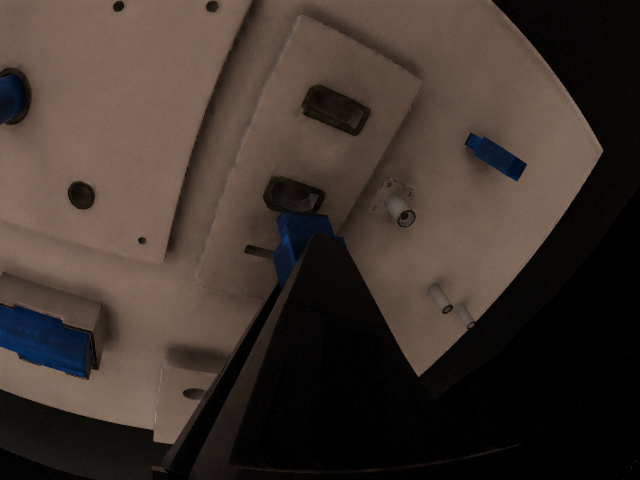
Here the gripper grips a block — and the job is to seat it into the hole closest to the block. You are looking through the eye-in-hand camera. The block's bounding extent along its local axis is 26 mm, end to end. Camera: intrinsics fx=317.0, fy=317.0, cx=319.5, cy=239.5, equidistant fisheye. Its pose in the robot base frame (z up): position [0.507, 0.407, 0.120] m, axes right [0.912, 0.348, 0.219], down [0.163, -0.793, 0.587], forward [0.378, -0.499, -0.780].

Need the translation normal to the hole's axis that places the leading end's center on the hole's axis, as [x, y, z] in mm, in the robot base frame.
[-0.4, 0.2, 0.0]
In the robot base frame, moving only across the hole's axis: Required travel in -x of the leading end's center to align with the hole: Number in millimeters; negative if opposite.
0
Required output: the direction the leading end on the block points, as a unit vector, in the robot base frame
[-0.20, 0.31, -0.93]
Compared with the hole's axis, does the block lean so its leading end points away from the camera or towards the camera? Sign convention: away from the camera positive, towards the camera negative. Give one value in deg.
-22
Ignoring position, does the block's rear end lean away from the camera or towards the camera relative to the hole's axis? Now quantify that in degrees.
away, 22 deg
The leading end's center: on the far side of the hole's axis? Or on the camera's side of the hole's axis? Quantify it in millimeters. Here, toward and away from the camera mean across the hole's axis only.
0 mm
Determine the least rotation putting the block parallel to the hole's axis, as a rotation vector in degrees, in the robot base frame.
[-18, -12, 0]
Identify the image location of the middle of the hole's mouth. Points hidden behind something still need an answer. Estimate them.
(292,199)
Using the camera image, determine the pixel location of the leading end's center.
(300,220)
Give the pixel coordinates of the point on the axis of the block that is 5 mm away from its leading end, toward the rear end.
(303,232)
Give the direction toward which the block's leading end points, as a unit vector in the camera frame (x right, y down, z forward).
[-0.28, -0.83, 0.49]
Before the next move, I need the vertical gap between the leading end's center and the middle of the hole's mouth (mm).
15 mm
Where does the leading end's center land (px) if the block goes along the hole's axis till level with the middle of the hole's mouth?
(293,199)
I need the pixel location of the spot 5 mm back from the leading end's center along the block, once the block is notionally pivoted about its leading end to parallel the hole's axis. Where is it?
(302,228)
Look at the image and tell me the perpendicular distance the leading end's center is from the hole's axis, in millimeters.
0 mm
